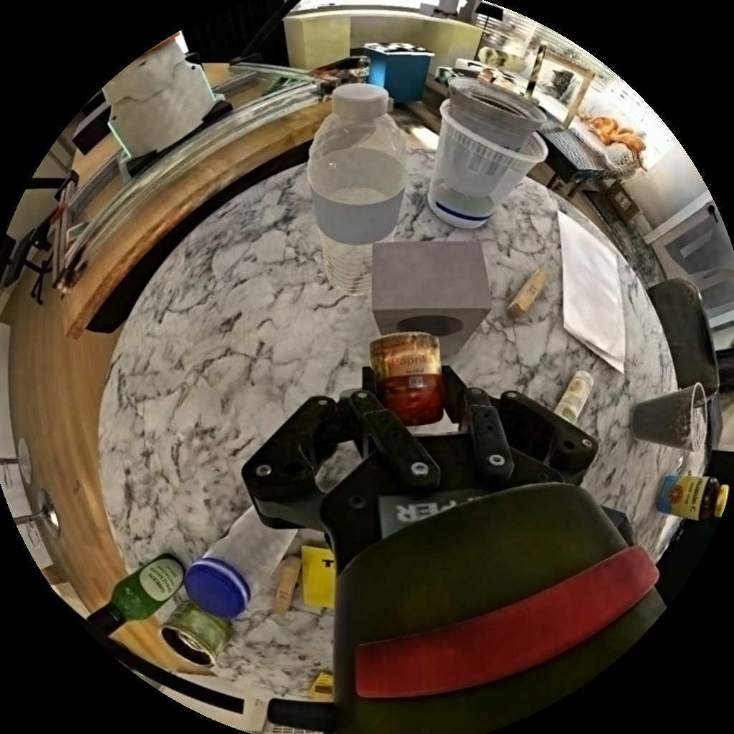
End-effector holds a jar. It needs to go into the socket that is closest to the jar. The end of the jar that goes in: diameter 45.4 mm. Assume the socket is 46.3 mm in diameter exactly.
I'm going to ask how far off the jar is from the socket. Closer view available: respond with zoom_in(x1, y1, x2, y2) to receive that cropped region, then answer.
zoom_in(300, 270, 510, 480)
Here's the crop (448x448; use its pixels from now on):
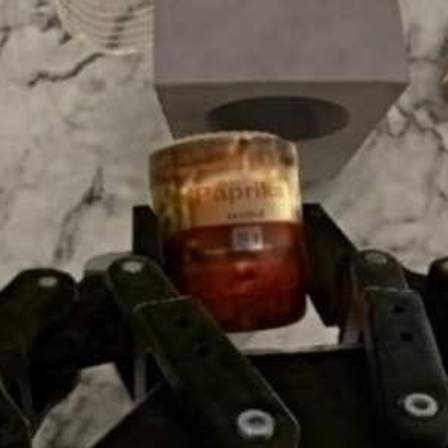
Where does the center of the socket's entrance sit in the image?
(276, 122)
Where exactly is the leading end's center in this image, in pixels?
(220, 145)
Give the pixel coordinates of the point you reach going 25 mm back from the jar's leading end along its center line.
(227, 227)
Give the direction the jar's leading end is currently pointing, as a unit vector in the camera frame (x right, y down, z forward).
[-0.07, -0.99, 0.13]
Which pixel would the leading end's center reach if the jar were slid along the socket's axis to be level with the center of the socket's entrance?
(219, 122)
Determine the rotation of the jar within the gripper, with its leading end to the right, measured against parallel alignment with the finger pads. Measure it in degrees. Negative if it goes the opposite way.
-3
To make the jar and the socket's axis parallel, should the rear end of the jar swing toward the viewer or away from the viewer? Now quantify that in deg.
toward, 3°
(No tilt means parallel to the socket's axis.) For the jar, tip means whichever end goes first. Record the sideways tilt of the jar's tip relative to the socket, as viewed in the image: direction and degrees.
Left, 4°
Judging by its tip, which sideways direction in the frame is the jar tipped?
Left
